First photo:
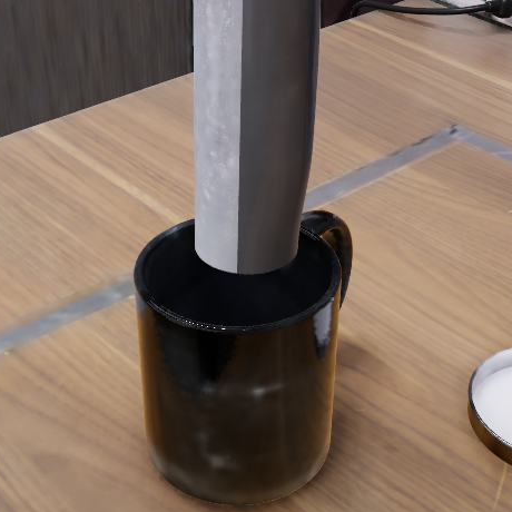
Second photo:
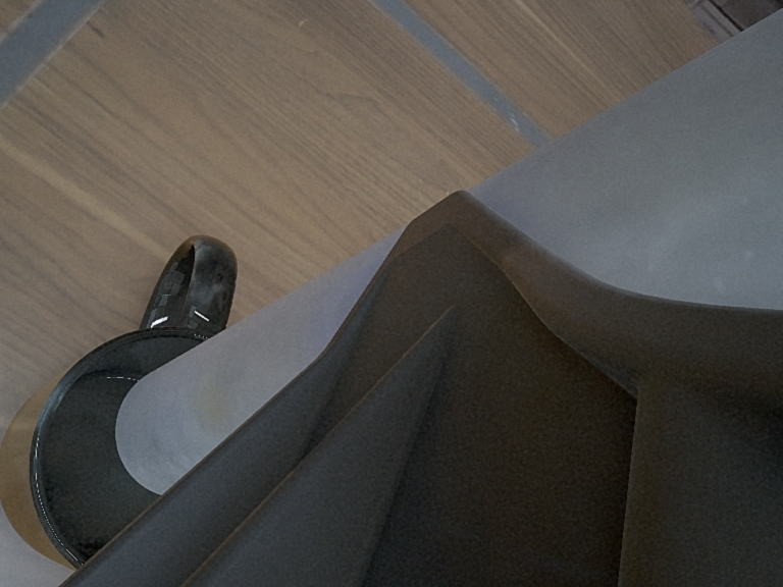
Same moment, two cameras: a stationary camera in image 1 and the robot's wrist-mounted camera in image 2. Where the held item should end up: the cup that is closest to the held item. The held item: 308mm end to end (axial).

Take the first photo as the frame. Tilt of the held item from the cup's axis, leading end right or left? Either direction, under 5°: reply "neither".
neither
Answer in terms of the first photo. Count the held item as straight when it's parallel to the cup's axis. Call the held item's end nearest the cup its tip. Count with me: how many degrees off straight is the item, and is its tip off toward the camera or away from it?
2 degrees, toward the camera.
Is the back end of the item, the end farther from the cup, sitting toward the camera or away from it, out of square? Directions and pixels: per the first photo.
Away from it
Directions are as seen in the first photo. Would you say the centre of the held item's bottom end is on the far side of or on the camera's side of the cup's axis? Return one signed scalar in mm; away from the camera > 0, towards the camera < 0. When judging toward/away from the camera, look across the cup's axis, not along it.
7
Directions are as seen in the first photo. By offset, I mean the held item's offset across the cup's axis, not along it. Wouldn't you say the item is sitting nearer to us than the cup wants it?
No
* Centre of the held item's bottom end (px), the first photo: (246, 247)
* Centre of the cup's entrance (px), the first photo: (237, 266)
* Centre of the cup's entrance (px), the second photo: (175, 454)
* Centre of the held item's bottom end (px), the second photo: (183, 429)
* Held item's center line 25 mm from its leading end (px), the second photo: (208, 422)
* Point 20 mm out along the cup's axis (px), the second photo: (193, 452)
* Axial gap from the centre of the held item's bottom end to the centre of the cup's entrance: 5 mm
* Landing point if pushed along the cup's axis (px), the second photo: (178, 430)
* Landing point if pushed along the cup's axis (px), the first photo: (246, 256)
